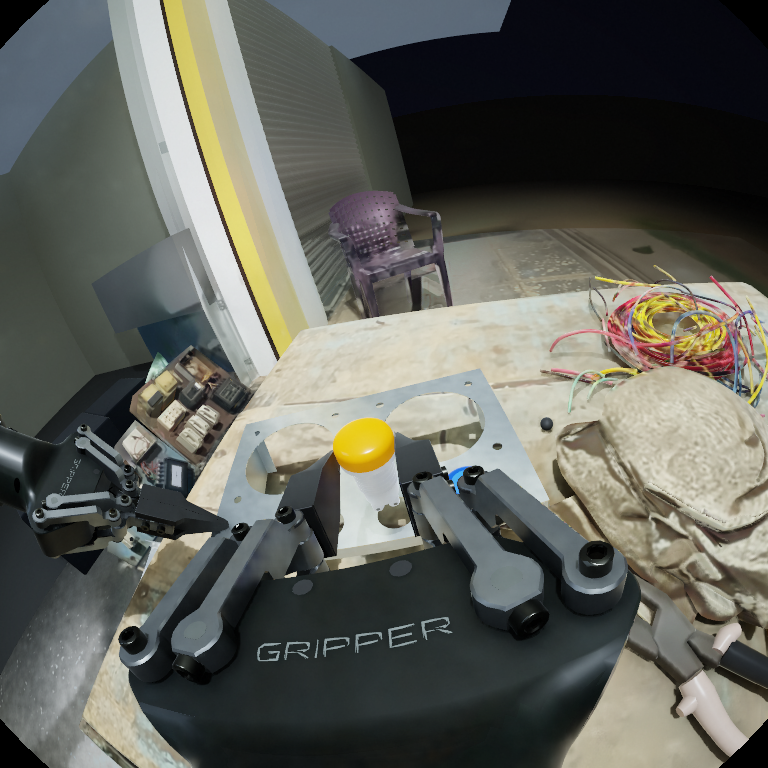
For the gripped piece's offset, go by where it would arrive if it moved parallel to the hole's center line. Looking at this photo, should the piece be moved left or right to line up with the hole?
It should be moved right.

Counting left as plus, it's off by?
3.0 mm
